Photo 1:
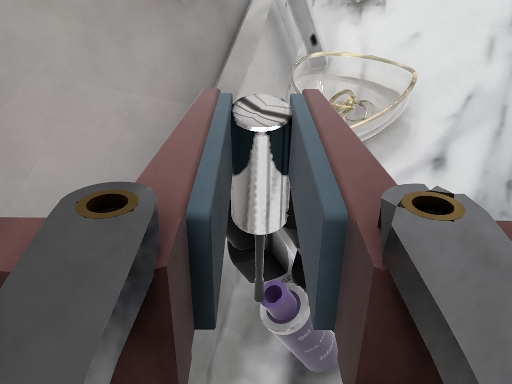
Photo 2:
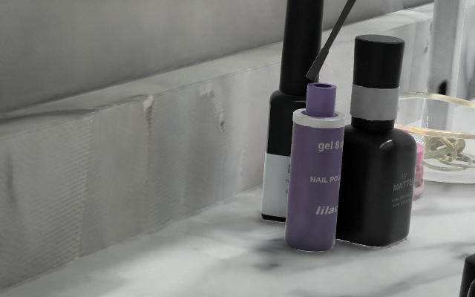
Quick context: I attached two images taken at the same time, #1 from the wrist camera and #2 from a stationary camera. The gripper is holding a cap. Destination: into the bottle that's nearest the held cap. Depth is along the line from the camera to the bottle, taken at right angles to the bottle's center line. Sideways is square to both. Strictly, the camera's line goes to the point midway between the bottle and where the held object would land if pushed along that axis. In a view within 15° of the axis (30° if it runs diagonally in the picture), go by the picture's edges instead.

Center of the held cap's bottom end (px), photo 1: [259, 297]
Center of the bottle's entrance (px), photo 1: [272, 294]
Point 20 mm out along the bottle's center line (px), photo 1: [251, 268]
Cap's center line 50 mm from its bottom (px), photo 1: [259, 207]
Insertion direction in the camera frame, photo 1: [0.39, 0.59, 0.70]
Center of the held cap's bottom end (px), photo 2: [310, 78]
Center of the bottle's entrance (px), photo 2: [322, 85]
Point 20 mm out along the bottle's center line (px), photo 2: [326, 33]
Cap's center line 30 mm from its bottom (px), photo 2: [347, 8]
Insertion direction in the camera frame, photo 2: [-0.07, 0.97, 0.23]
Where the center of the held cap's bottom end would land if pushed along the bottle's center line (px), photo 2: [309, 85]
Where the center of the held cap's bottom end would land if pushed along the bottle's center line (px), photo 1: [261, 300]
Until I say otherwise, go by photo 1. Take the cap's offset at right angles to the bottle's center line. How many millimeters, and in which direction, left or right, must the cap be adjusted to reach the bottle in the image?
5 mm, right
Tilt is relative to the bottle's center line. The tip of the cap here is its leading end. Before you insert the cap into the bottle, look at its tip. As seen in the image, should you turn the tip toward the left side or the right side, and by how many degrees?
The right side, 20.2 degrees
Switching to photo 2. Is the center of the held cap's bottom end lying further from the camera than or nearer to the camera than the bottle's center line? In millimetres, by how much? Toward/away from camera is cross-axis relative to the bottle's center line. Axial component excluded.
Nearer, 1 mm
